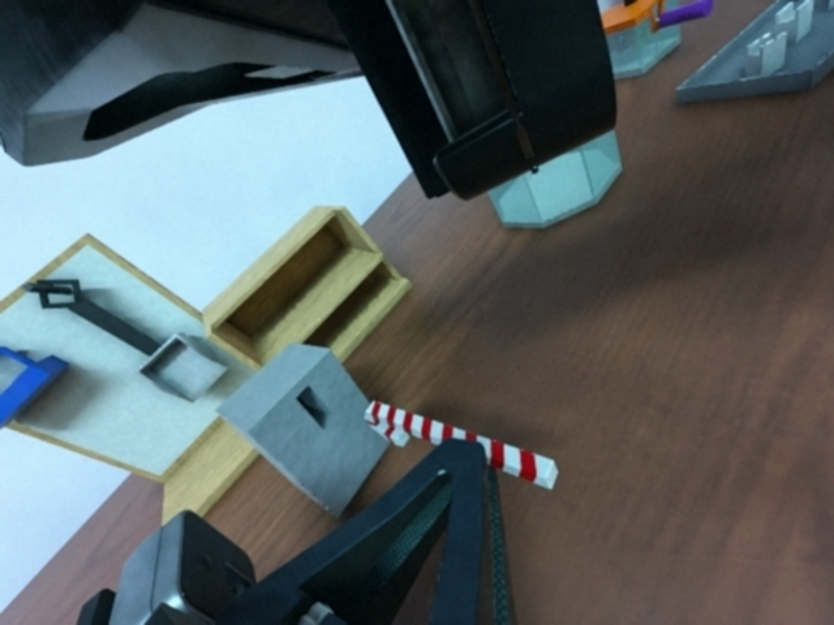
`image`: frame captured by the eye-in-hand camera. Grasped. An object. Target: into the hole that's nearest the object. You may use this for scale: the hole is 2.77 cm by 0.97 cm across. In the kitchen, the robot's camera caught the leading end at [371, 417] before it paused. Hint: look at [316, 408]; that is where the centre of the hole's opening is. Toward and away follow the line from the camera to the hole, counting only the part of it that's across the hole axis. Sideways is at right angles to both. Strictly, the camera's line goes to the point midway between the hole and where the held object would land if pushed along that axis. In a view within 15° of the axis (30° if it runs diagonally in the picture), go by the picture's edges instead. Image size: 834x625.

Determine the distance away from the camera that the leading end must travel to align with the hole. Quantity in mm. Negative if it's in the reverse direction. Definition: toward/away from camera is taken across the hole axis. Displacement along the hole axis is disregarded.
-12.1
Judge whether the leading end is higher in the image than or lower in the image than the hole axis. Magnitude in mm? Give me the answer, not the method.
Higher, 5.5 mm
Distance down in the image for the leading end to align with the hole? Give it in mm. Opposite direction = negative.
5.5
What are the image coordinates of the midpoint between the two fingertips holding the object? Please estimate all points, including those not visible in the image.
[469, 450]
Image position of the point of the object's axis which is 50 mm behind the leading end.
[444, 445]
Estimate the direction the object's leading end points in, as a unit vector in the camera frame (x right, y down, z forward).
[-0.71, -0.02, 0.70]
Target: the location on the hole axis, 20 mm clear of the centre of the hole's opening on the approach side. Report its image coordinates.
[335, 415]
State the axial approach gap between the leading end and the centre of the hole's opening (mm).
33.0 mm
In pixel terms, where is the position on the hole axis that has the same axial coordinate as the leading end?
[350, 421]
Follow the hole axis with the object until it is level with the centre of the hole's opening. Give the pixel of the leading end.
[336, 404]
